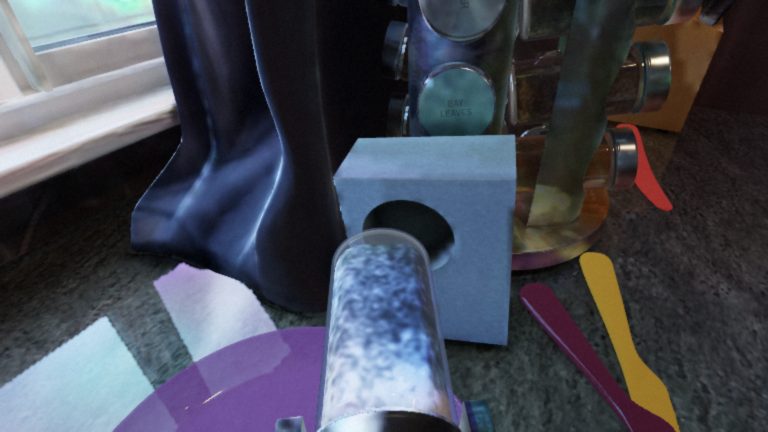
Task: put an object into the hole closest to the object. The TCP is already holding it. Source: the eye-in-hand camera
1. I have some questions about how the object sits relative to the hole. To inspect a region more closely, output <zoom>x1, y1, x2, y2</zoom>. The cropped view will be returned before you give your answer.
<zoom>120, 2, 550, 432</zoom>
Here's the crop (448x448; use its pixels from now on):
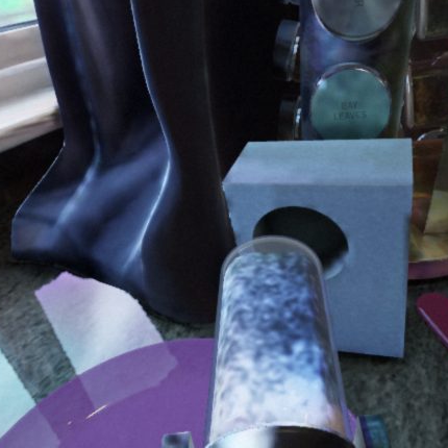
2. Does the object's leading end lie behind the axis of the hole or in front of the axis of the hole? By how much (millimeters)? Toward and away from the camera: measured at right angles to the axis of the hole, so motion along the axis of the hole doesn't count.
9.8 mm in front
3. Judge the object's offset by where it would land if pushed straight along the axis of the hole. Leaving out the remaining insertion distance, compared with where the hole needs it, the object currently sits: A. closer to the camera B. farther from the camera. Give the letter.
A
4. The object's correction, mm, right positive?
8.6 mm
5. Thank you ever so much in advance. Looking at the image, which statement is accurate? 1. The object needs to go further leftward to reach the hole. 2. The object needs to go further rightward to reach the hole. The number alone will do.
2
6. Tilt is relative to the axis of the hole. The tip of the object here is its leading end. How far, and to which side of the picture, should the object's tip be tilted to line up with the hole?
15° to the right
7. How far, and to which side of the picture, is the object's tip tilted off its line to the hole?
15° to the left
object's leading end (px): [271, 271]
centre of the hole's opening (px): [299, 247]
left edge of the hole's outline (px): [253, 231]
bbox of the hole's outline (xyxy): [252, 206, 348, 282]
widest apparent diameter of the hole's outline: 98 px
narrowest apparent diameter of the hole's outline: 74 px
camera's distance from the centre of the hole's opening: 21.4 cm
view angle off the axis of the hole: 41 degrees
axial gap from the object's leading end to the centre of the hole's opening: 32.1 mm
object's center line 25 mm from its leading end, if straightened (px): [255, 315]
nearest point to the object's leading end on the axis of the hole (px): [285, 292]
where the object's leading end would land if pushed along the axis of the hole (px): [287, 226]
